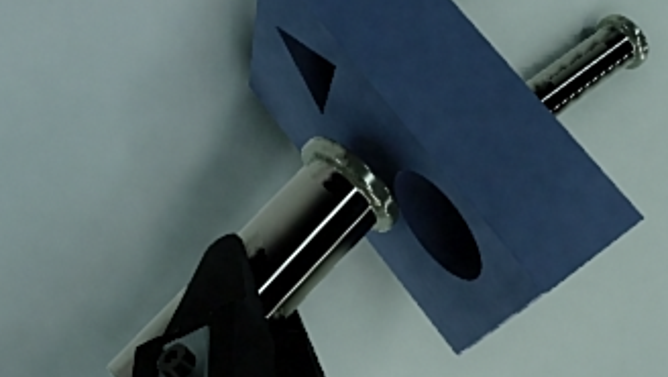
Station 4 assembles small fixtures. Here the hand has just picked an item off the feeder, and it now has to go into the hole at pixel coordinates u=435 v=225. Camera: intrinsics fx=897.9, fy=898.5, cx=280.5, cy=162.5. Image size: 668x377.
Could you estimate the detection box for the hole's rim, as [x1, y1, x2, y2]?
[393, 169, 481, 280]
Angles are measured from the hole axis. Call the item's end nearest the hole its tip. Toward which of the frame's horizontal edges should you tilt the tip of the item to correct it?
Toward the bottom edge
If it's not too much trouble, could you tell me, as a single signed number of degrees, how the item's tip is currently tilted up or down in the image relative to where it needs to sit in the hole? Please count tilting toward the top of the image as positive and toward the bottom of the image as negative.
+12°
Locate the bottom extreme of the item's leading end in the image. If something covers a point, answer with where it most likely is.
(398, 219)
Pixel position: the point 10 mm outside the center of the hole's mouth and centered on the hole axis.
(398, 251)
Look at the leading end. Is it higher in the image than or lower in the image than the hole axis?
higher
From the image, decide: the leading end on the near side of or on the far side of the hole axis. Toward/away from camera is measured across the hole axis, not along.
far side
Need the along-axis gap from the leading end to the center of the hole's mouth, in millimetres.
6
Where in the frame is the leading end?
(355, 178)
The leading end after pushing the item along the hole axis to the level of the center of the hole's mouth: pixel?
(376, 164)
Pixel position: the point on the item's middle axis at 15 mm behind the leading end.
(309, 226)
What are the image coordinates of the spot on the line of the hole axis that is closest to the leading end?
(415, 240)
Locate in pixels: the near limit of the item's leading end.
(370, 165)
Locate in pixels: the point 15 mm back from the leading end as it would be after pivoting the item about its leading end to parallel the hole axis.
(300, 214)
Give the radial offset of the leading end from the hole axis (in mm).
20
